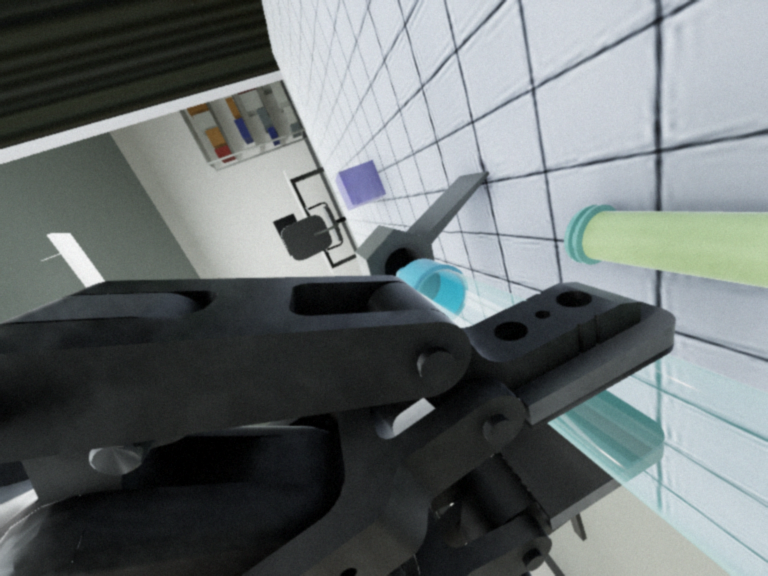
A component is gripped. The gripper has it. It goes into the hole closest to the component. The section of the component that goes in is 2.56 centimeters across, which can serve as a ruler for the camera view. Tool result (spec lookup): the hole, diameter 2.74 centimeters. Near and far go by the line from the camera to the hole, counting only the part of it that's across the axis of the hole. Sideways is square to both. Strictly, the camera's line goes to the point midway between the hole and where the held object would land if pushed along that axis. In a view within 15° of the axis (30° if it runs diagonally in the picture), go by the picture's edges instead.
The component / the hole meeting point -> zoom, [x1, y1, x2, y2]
[340, 210, 470, 340]
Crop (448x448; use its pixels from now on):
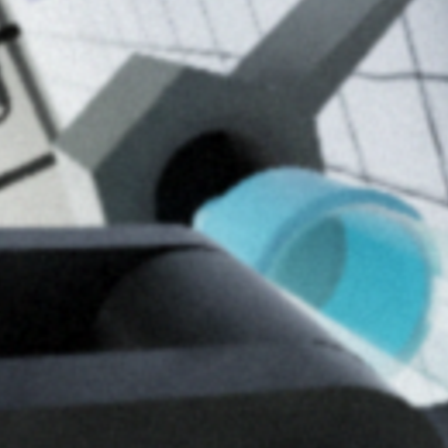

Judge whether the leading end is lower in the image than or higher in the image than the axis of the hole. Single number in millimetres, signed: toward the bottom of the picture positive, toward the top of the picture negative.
4

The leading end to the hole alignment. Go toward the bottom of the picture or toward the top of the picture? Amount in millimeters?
4 mm up

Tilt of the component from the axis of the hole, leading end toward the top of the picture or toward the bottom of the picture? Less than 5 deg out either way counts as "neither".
neither

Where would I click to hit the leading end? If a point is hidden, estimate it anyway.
(219,225)

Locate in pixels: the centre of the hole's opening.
(220,199)

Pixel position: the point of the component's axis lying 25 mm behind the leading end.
(277,259)

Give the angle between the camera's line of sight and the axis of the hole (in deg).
26

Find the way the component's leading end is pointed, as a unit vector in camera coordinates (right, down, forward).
[-0.33, -0.27, 0.90]

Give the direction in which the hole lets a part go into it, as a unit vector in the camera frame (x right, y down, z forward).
[-0.31, -0.28, 0.91]

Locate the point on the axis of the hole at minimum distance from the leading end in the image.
(228,203)

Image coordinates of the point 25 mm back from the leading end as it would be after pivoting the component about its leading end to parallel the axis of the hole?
(274,261)

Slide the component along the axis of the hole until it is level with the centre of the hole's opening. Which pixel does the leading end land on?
(211,220)

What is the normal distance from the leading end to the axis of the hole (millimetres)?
4
